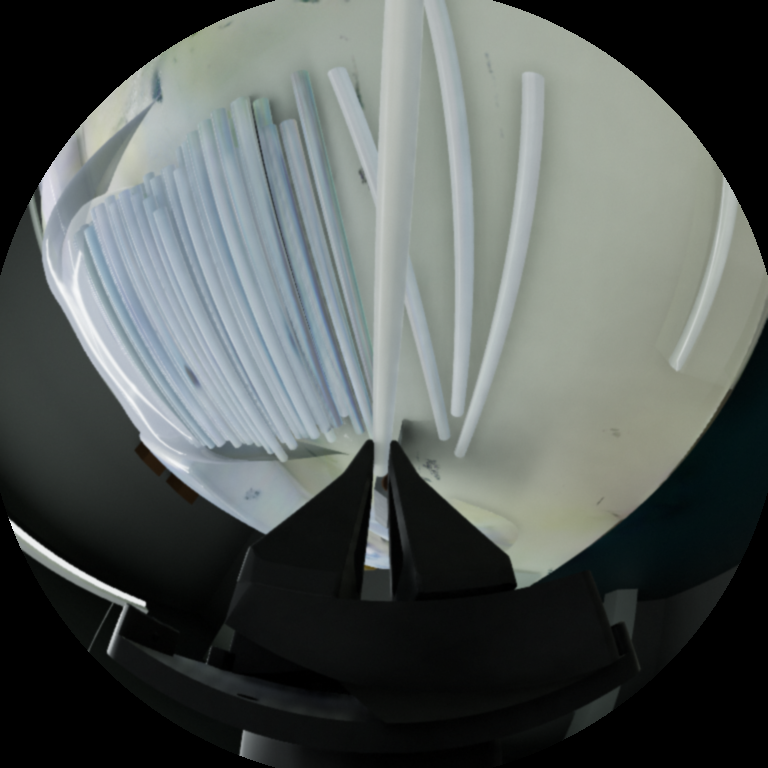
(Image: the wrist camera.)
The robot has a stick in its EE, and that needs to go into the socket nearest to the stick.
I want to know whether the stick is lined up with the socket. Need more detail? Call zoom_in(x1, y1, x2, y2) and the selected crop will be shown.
zoom_in(330, 420, 430, 520)
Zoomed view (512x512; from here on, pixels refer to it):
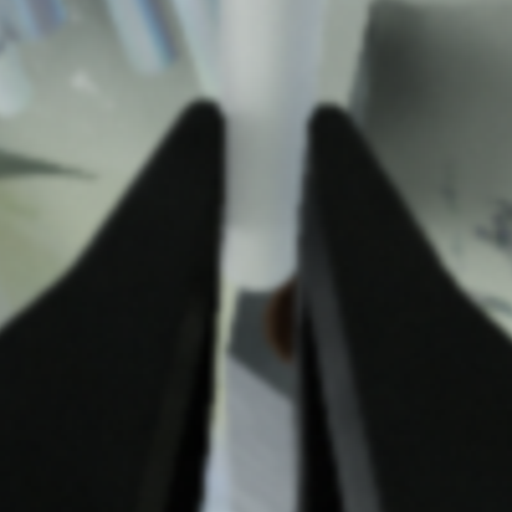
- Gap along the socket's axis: 26.2 mm
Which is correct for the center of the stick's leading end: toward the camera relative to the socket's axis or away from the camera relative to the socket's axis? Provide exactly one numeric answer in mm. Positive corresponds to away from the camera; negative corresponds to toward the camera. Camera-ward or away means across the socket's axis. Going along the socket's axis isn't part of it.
-5.9
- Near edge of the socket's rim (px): [317, 368]
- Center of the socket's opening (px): [320, 322]
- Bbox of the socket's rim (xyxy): [269, 277, 370, 367]
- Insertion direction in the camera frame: [-0.02, 0.72, 0.70]
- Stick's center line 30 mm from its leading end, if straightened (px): [261, 77]
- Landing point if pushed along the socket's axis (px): [256, 365]
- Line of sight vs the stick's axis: 28°
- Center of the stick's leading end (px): [258, 256]
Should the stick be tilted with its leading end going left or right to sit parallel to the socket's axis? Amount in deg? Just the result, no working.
Right, 1°
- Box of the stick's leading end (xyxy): [217, 222, 298, 292]
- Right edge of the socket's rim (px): [371, 324]
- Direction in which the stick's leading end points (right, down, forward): [-0.04, 0.71, 0.70]
